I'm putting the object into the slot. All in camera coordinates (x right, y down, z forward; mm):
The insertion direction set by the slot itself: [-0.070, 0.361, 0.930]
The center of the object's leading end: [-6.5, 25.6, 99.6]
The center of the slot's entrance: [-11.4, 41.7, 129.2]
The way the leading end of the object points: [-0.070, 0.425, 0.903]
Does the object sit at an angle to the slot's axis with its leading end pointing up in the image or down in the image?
Down
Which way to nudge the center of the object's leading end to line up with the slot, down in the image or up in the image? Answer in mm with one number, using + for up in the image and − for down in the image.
-4
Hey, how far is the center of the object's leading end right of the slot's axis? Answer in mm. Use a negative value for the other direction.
3
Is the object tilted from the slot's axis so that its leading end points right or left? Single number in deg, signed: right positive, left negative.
0
